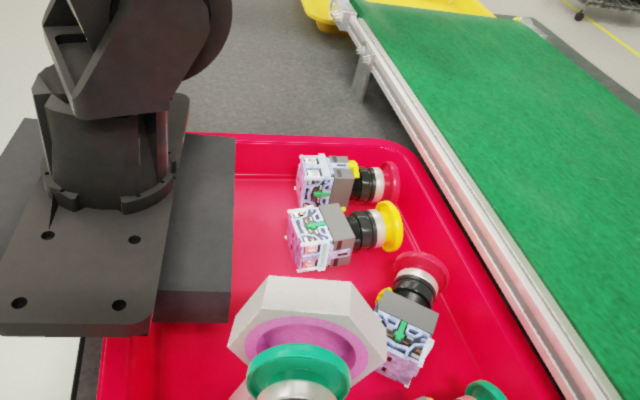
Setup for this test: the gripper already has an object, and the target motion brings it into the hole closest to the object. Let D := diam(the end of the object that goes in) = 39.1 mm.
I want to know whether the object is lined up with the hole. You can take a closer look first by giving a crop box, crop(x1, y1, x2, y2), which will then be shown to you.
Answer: crop(230, 200, 430, 400)
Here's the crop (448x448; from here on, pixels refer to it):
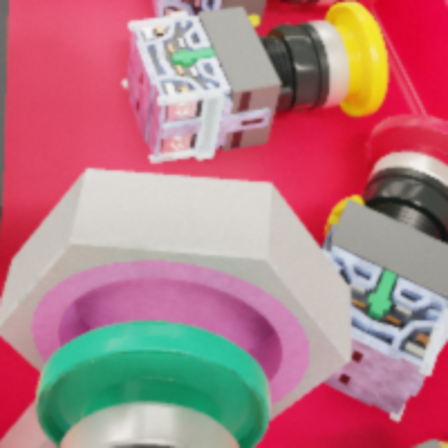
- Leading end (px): (155, 375)
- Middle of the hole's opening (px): (169, 346)
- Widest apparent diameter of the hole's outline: 225 px
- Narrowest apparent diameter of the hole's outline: 126 px
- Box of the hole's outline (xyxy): [58, 278, 281, 407]
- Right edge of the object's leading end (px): (257, 382)
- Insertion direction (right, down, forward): [0.09, -0.64, 0.77]
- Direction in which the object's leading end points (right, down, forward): [0.02, -0.62, 0.79]
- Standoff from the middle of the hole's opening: 10.8 mm
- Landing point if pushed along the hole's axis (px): (162, 321)
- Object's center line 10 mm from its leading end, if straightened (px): (147, 430)
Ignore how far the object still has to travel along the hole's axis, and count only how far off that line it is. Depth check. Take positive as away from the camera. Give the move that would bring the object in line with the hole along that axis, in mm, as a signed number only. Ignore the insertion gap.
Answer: +7.8
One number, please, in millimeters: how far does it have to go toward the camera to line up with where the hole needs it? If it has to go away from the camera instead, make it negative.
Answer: -7.8 mm
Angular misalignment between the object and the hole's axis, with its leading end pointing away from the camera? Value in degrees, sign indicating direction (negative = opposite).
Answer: 2.1
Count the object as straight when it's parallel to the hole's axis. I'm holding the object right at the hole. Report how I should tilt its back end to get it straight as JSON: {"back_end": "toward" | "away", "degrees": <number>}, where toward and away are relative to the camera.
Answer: {"back_end": "away", "degrees": 2.1}
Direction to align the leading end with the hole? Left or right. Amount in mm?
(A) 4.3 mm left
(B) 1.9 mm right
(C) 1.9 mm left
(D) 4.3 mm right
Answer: B
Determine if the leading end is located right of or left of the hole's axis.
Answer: Left
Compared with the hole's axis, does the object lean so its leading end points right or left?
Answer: Left
